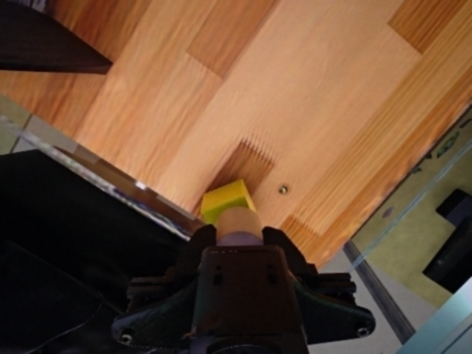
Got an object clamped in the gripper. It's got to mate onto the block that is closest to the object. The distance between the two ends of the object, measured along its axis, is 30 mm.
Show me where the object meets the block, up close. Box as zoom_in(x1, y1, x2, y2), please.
zoom_in(160, 140, 310, 290)
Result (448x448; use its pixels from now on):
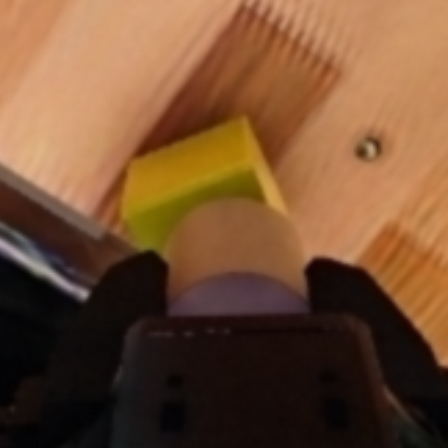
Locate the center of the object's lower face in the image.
(234, 261)
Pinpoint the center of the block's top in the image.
(210, 243)
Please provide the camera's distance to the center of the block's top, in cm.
20.8 cm
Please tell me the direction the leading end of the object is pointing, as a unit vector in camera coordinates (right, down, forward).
[-0.01, -0.35, 0.94]
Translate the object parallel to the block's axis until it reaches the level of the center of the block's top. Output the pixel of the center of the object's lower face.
(233, 247)
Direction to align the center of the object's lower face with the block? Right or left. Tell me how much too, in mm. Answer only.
Left, 4.9 mm
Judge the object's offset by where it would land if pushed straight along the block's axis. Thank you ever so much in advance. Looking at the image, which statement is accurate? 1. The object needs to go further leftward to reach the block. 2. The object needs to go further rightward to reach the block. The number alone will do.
1
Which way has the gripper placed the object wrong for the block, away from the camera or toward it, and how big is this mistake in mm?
Away from the camera, 1.2 mm.
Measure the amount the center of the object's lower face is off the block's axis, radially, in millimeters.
5.0 mm
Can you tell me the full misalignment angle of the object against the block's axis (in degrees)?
2°
